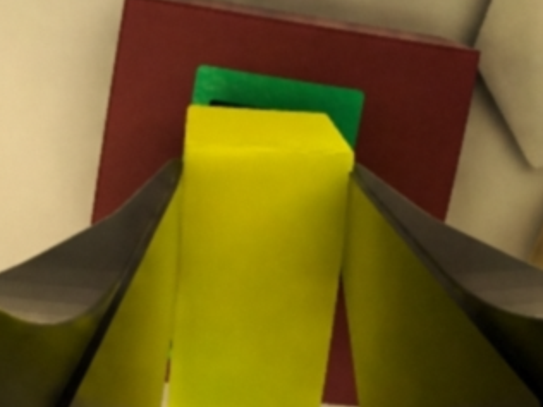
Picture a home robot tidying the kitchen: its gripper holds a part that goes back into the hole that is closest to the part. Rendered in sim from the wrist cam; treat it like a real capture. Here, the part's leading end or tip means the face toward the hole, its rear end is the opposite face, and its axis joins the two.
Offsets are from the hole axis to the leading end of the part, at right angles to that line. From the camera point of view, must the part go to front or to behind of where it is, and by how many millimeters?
To behind, 3 mm
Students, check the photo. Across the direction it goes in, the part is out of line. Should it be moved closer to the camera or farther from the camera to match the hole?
Farther
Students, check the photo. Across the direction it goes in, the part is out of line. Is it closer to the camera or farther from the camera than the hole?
Closer
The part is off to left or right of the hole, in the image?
Left
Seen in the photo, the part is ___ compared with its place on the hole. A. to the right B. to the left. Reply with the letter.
B
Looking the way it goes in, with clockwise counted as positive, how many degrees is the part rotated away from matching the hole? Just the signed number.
-5
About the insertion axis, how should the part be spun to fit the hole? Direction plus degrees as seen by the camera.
CW 5°
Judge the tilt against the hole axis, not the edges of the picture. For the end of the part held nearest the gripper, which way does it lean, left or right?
right
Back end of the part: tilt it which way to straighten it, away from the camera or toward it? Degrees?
Toward the camera, 2°
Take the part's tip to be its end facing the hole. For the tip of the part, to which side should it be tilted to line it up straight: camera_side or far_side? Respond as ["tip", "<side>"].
["tip", "far_side"]
